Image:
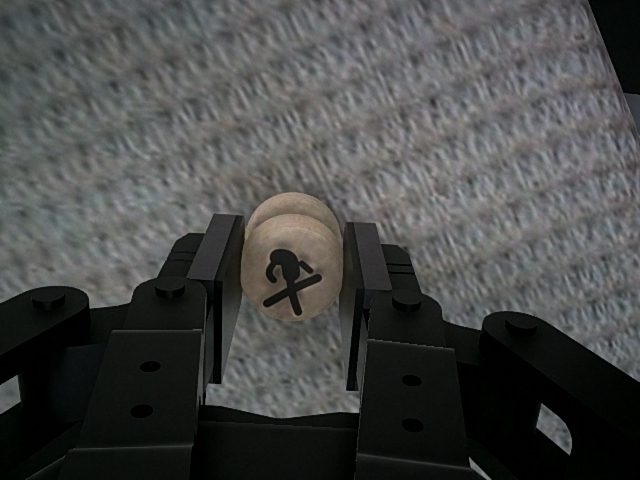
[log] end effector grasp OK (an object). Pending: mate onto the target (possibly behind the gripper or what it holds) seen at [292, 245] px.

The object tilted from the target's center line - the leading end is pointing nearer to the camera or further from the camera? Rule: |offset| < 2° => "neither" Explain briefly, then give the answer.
If it were straight, the object would be seen about 17° from end-on
It's seen about 24° from end-on
Its tail end leans 24 - 17 = 7° further from the camera, so its leading end points nearer to the camera
=> nearer
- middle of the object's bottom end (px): (293,258)
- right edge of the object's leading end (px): (342,262)
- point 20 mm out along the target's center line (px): (290,268)
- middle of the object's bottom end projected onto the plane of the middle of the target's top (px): (293,246)
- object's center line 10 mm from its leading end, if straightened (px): (292,270)
